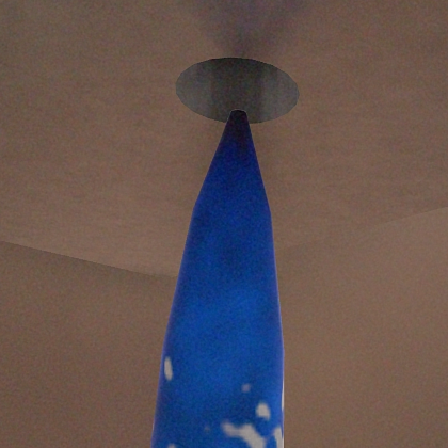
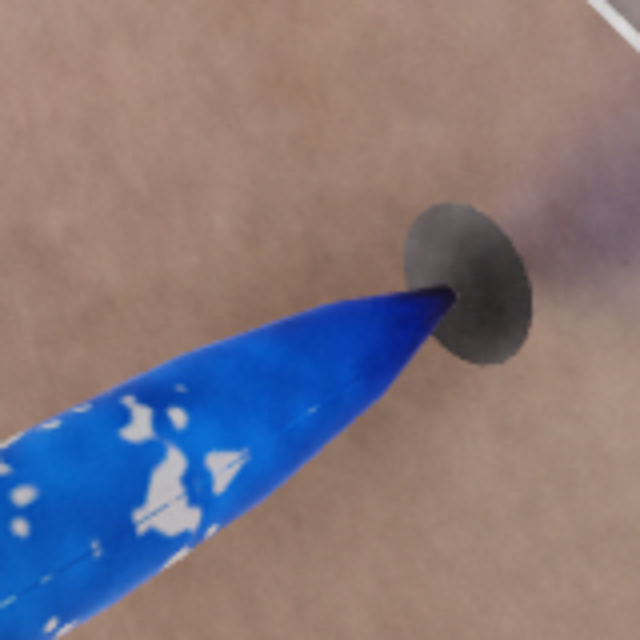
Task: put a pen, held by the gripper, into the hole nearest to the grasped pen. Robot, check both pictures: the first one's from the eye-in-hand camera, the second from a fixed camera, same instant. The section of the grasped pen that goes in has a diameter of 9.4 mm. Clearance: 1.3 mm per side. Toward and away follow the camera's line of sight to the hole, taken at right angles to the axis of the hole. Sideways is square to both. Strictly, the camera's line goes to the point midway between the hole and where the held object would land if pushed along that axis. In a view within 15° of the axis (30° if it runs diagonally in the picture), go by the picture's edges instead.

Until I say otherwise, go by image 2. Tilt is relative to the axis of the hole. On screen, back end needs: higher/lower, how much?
Higher, 3°

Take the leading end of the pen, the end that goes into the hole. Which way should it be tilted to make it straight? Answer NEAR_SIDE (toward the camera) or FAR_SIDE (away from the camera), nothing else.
FAR_SIDE

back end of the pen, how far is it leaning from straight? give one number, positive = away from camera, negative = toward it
+2°

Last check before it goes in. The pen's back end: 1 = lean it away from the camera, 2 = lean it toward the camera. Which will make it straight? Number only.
2
